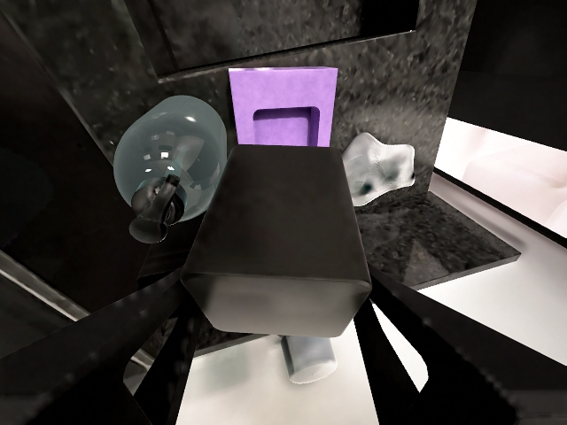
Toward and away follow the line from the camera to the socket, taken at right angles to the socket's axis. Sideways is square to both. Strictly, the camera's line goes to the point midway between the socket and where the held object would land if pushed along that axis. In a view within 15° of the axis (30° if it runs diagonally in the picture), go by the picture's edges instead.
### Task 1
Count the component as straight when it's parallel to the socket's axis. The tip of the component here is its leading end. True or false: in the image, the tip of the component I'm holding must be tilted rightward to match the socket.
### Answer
False

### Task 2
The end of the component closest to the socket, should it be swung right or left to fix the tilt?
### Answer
It should be swung left.

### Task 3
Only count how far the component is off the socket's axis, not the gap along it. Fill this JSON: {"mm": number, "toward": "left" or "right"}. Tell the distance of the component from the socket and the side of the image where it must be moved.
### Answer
{"mm": 20.0, "toward": "right"}

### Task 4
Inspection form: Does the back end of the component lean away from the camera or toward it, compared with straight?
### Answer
The back end leans 2.9° away from the camera.

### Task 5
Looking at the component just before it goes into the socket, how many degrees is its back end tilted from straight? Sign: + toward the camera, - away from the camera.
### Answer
-2.9°

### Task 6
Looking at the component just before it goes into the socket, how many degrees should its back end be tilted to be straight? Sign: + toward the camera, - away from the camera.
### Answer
+2.9°
